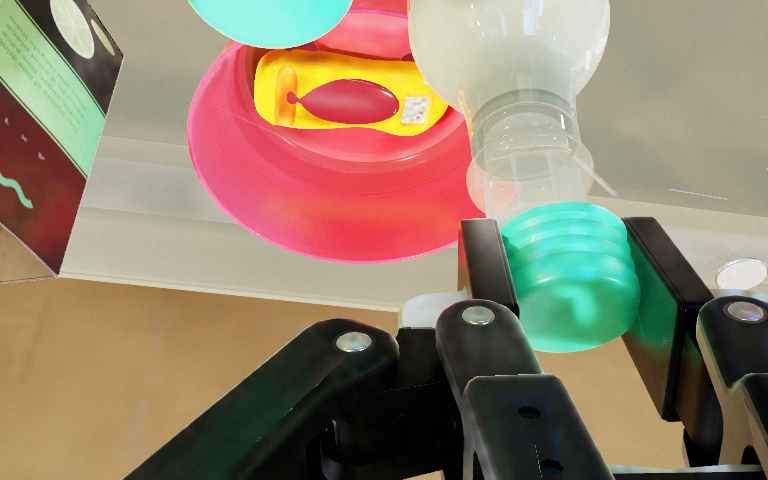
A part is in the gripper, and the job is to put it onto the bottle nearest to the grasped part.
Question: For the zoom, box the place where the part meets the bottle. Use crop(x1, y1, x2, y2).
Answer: crop(410, 160, 640, 390)
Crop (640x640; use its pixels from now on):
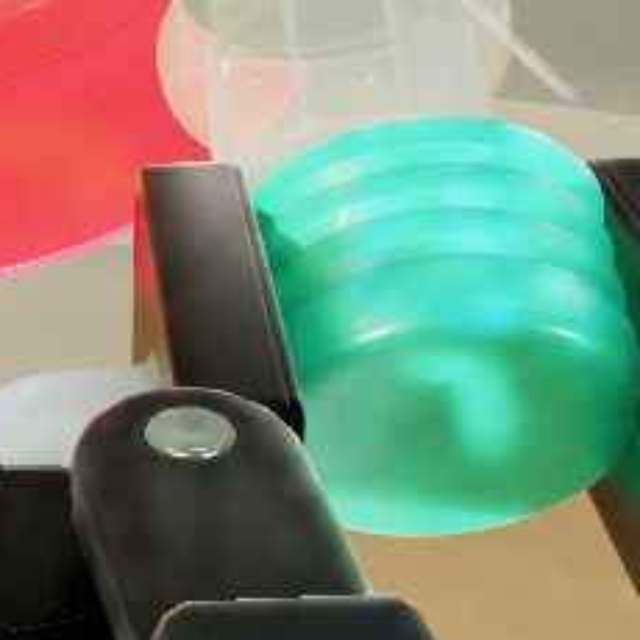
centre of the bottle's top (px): (357, 211)
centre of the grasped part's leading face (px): (412, 233)
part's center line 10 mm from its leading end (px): (432, 353)
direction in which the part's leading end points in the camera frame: [-0.01, -0.78, 0.63]
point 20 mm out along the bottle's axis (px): (391, 447)
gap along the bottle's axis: 2 mm
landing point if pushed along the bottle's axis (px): (408, 208)
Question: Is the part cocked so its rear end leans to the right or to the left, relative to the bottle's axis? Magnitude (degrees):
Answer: 0°
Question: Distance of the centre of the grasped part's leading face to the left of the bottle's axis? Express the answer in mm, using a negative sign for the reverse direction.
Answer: -3
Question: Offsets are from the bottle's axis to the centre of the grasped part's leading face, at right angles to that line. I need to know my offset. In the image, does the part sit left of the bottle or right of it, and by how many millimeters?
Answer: Right of it, 3 mm
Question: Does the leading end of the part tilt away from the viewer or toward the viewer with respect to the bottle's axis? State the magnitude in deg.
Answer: 2° toward
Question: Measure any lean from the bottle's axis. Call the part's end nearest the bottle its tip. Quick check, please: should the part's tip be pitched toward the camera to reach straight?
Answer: No
